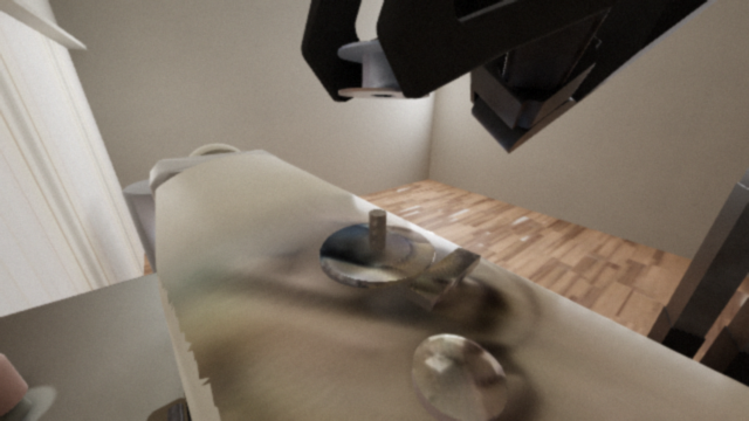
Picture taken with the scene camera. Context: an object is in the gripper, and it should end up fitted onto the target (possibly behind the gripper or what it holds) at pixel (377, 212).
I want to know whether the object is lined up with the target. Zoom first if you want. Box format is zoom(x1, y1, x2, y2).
zoom(270, 40, 530, 300)
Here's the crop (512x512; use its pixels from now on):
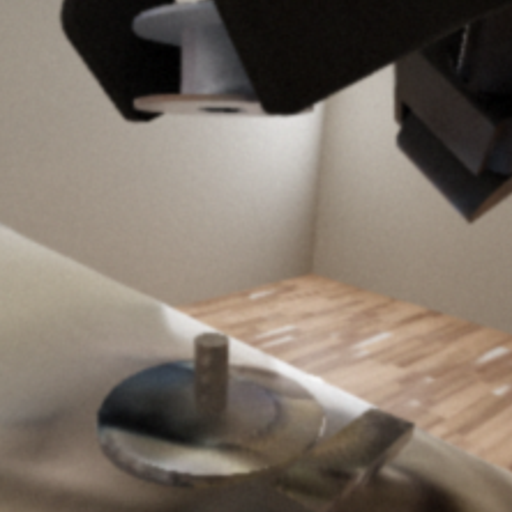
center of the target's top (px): (211, 339)
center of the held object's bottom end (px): (223, 110)
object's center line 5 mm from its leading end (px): (224, 63)
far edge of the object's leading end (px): (222, 116)
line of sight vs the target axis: 66°
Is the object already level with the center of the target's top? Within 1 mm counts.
no
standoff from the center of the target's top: 33.2 mm
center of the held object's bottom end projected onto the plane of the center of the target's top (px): (218, 361)
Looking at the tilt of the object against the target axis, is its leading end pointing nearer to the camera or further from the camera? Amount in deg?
nearer, 4°
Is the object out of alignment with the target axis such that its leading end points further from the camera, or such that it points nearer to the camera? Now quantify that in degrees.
nearer, 4°
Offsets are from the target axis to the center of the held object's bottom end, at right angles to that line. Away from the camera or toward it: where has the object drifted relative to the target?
Toward it
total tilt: 4°
